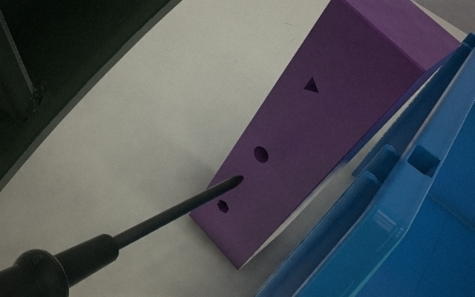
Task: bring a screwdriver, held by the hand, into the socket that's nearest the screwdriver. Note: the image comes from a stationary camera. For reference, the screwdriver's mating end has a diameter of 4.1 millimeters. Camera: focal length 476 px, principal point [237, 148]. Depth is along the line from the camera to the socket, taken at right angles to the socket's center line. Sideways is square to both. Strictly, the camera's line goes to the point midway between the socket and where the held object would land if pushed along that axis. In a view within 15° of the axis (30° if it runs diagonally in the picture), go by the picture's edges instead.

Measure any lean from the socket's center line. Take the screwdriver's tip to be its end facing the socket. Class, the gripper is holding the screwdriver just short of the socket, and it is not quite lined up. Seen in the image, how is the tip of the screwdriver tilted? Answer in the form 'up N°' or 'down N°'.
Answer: down 4°
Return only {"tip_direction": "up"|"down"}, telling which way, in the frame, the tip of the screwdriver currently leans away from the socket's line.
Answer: {"tip_direction": "down"}
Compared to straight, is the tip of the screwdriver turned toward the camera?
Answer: No
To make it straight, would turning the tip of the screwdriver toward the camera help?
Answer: Yes
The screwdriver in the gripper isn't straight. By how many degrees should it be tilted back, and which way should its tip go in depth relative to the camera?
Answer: 7°, tip toward the camera
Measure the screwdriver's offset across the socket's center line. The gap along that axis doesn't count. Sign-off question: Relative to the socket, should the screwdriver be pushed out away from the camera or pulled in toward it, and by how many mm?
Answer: In toward the camera, 5.7 mm
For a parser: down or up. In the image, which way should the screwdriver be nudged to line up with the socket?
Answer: up
